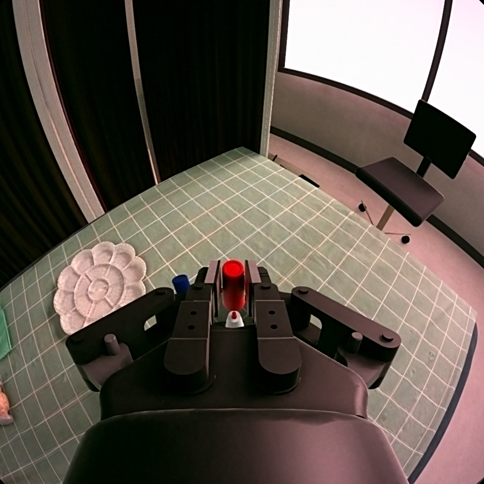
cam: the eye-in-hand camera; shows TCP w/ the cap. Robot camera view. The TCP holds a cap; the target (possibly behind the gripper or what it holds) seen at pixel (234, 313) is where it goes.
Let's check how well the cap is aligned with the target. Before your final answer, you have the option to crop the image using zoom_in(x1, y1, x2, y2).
zoom_in(180, 250, 280, 350)
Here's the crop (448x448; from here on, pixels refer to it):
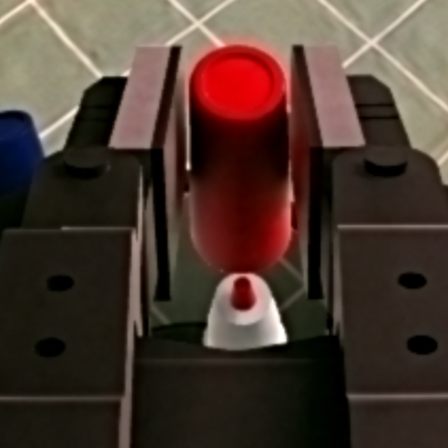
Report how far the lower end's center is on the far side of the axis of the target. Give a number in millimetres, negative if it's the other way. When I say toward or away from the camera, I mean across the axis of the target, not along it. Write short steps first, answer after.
Lower end at [240, 229], target at [242, 284]
Gap along the axis ≈ 5.1 mm
Pushed straight on, it lands at [241, 241]
Its miss has a component of 43.3 px away from the camera
Scale that way ≈ 5.27 px/mm
Offset = 43.3 / 5.27 = 8.2 mm
So: 8.2
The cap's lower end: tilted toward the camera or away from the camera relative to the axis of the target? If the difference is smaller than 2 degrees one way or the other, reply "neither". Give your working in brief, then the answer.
If it were straight, the cap would be seen about 24° from end-on
It's seen about 27° from end-on
Its top leans 27 - 24 = 3° away from the camera, so its lower end points toward the camera
So: Toward
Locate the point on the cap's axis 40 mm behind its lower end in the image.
[238, 98]
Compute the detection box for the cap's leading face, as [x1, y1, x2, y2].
[190, 186, 291, 274]
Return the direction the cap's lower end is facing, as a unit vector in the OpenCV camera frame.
[-0.02, 0.66, 0.75]
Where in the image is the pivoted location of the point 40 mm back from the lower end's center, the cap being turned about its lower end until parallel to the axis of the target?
[236, 110]
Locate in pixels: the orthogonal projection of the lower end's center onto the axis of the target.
[242, 273]
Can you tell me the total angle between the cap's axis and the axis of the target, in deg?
3 degrees
